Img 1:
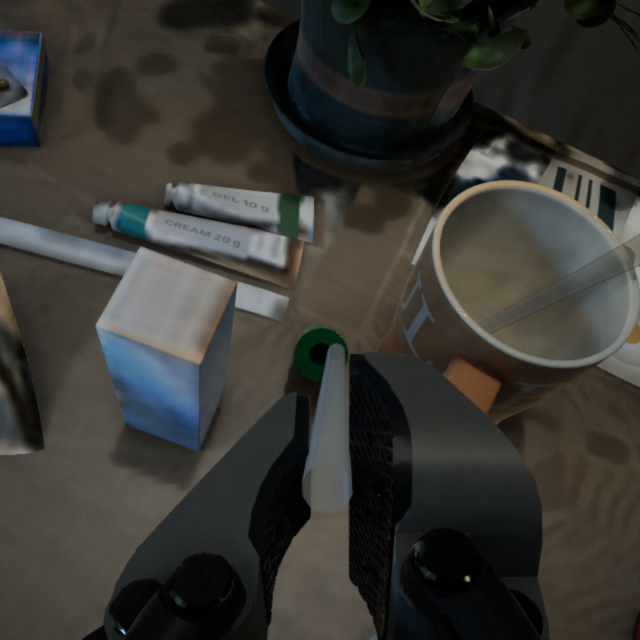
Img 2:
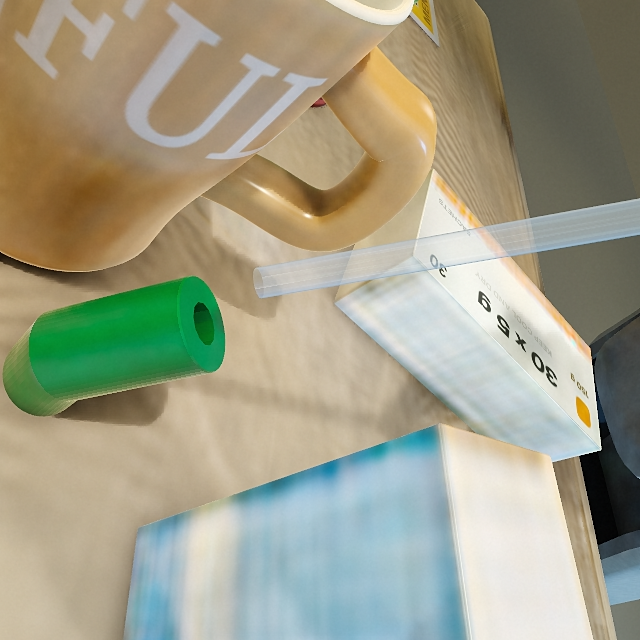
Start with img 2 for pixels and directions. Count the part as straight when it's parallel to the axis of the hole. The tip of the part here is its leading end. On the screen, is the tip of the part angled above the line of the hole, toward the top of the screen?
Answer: Yes
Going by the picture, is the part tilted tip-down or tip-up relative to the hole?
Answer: tip-up
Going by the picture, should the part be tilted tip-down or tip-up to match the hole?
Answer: tip-down
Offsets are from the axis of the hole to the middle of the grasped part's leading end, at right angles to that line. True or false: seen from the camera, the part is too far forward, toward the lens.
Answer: True
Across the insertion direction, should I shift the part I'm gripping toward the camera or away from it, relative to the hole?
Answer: I should shift it away from the camera.
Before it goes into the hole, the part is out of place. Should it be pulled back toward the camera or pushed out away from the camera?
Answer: Pushed out
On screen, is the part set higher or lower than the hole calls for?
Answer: higher
